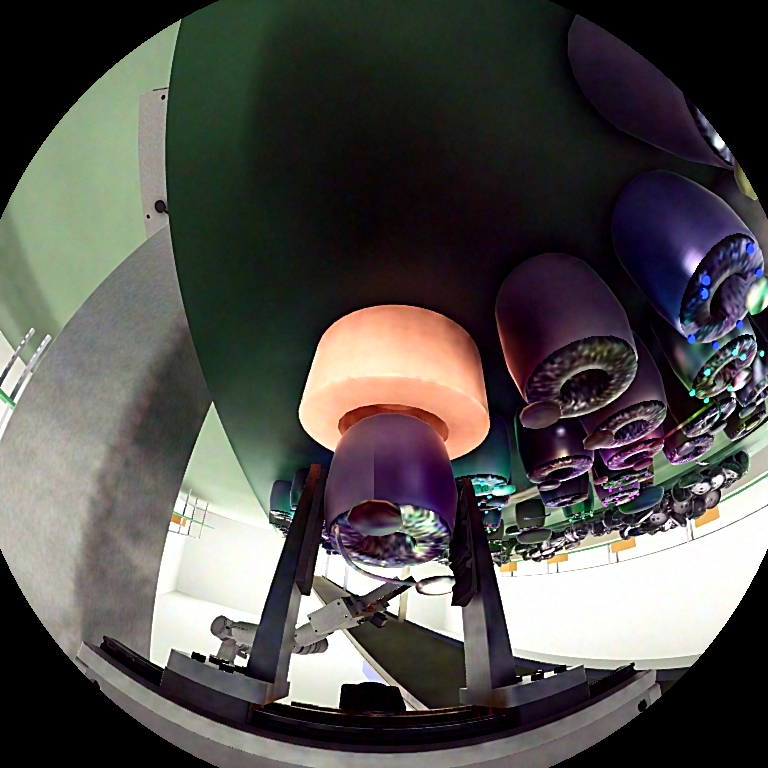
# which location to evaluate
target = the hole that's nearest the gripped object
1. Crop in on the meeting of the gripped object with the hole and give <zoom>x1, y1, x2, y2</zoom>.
<zoom>280, 300, 550, 570</zoom>
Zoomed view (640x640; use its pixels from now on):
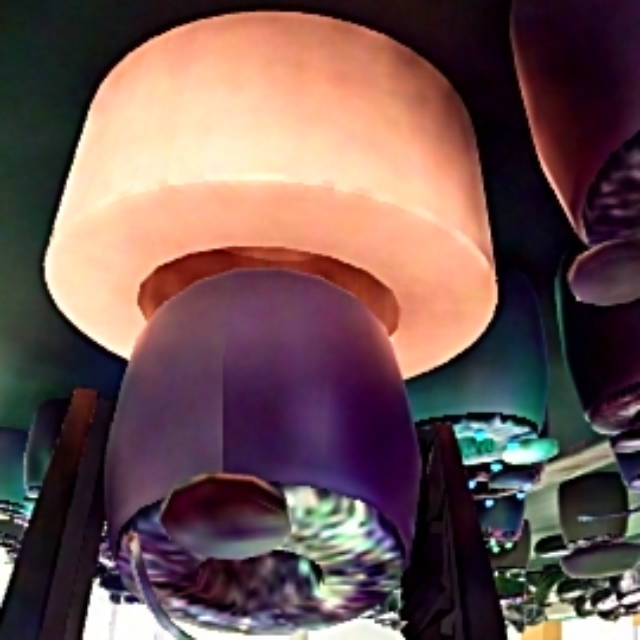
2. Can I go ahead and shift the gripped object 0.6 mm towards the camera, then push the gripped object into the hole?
No. Tilt the gripped object's tail end 2.4° left and 24.4° away from the camera, pivoting on its leading end. Then make that move, and guide it straight in.
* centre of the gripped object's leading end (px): (264, 366)
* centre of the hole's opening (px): (268, 317)
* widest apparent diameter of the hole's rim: 264 px
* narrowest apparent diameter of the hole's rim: 119 px
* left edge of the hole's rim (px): (137, 305)
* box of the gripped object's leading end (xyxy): [139, 265, 389, 446]
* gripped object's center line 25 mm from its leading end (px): (262, 468)
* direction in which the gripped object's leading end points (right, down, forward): [0.03, -0.49, 0.87]
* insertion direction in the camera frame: [0.09, -0.80, 0.59]
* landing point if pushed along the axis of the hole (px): (268, 318)
